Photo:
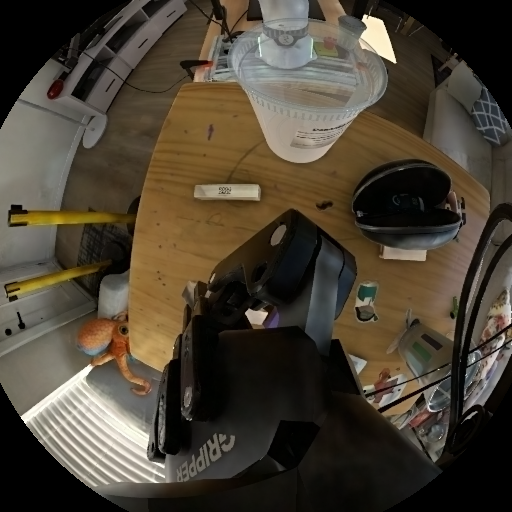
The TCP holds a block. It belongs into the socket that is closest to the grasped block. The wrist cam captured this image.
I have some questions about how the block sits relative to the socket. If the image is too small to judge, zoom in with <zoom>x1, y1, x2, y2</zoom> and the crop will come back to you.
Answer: <zoom>150, 230, 300, 380</zoom>
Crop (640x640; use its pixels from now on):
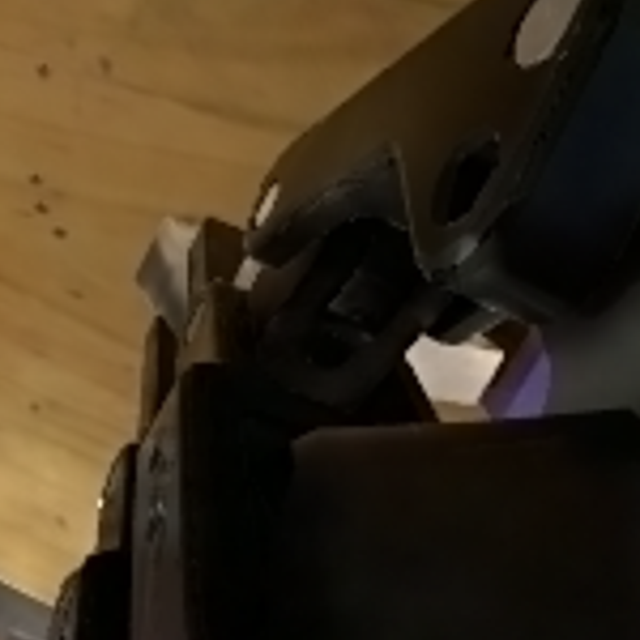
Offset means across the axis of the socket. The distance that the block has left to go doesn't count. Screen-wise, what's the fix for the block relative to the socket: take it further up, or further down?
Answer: Take it further up on the screen.
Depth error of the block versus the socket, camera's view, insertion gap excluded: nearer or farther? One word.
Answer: nearer
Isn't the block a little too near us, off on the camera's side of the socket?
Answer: Yes
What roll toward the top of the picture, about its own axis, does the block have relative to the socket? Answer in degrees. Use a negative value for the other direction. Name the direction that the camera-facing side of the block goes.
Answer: 7
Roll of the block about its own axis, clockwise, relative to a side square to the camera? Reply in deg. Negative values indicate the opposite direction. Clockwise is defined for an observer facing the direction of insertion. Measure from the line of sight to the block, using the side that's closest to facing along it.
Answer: 23
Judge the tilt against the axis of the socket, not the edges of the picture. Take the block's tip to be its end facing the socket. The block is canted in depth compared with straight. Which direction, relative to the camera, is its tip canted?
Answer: Away from the camera
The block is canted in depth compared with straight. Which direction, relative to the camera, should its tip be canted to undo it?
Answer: Toward the camera
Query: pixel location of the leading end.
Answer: (457, 352)
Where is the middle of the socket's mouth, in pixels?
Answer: (486, 324)
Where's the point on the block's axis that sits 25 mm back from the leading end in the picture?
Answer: (380, 334)
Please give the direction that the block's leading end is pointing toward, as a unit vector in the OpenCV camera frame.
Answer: [0.63, 0.35, 0.69]
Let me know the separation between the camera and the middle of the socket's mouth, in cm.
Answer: 19.9 cm
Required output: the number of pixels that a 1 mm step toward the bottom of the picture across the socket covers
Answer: 4.2
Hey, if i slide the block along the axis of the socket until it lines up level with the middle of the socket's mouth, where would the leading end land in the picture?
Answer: (486, 358)
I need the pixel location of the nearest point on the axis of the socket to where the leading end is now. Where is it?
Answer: (457, 317)
